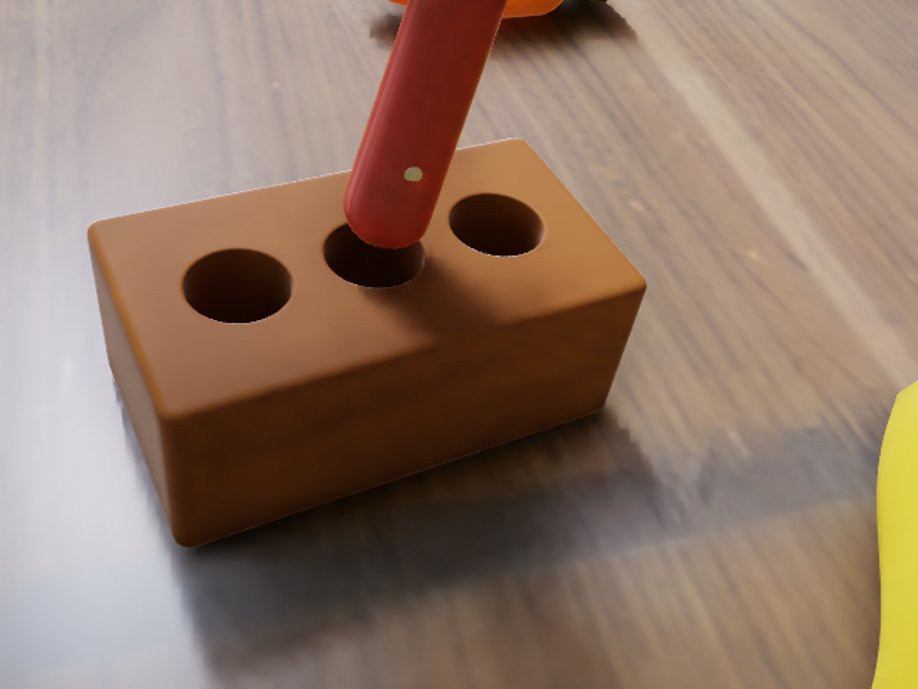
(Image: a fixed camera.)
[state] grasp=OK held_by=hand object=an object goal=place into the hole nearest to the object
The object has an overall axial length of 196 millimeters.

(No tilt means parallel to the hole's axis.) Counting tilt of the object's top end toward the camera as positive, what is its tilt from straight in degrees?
-6.7°

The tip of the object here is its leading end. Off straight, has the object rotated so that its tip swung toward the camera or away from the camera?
Toward the camera

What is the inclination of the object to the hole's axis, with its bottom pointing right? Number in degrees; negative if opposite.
-13.4

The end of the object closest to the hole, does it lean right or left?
It leans left.
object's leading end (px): (377, 235)
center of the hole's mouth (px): (374, 252)
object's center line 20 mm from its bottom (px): (410, 149)
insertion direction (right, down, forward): [-0.12, 0.68, 0.72]
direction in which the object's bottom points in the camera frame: [-0.35, 0.72, 0.60]
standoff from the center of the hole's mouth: 4.8 mm
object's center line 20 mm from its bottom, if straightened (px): (384, 151)
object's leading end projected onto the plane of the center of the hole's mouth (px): (375, 254)
